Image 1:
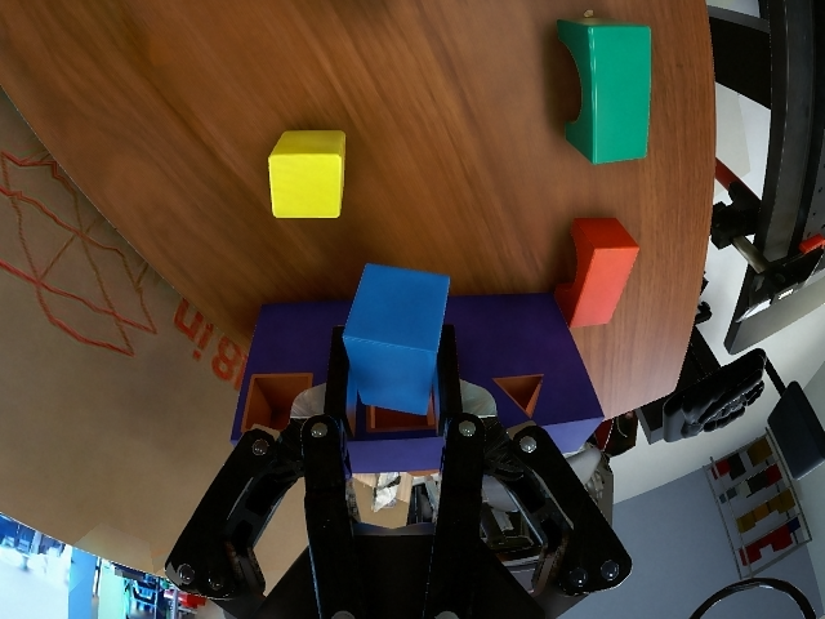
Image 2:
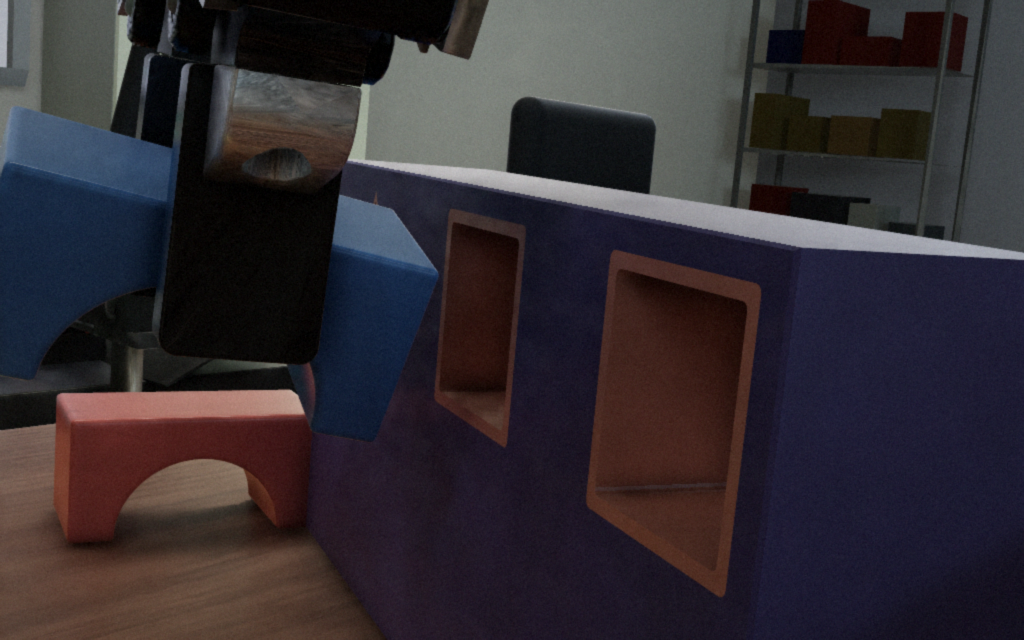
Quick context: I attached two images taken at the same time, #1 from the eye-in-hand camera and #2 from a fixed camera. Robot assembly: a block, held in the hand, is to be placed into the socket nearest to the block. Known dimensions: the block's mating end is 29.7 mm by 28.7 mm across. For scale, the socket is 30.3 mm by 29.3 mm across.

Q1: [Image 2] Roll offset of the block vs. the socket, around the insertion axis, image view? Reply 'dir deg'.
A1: cw 15
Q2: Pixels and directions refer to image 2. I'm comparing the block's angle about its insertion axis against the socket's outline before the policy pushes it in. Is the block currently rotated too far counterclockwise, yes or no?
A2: No.
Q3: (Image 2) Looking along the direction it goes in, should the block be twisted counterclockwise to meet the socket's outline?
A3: Yes.
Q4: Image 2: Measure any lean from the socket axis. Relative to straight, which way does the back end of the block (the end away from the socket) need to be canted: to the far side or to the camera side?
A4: Far side
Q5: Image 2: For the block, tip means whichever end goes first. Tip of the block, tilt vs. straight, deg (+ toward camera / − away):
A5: -3°
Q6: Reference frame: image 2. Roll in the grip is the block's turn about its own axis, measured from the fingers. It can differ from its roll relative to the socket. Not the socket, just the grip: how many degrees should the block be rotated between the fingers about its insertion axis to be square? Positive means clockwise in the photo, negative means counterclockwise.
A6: -12°
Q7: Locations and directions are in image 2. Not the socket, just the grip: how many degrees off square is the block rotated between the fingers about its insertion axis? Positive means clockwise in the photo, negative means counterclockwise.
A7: 12°
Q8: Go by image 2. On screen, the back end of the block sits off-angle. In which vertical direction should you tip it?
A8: Down
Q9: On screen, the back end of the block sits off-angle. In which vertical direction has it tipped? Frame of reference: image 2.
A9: Up
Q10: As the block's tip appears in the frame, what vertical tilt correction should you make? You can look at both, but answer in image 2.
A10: Tip tilted up
